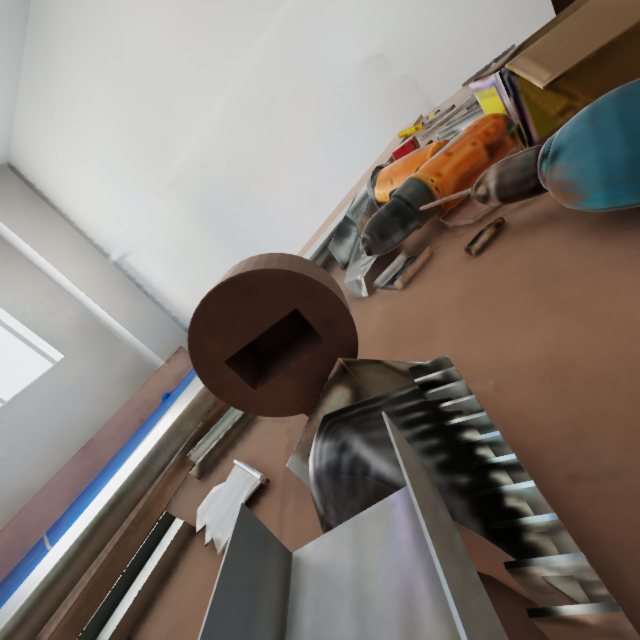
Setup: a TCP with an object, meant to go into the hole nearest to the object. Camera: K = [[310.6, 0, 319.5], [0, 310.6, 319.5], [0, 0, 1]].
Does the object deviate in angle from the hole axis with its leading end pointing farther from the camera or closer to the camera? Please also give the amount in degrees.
10° farther

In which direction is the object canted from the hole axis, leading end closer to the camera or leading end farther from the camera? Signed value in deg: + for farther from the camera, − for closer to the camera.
10

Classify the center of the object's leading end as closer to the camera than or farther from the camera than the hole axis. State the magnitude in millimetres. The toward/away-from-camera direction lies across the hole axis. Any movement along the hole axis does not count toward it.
5.1 mm closer

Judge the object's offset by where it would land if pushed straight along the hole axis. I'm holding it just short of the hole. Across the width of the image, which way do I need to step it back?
To the left.

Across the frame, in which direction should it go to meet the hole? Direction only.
left

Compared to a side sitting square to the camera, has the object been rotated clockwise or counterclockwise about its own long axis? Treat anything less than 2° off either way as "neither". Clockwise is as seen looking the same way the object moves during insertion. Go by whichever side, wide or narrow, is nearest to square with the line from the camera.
counterclockwise
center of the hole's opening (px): [274, 351]
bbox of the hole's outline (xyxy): [223, 307, 325, 390]
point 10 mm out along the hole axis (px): [272, 363]
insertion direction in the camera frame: [-0.05, -0.41, 0.91]
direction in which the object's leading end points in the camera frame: [0.01, -0.24, 0.97]
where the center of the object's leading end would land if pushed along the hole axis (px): [319, 343]
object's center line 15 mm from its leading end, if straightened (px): [341, 554]
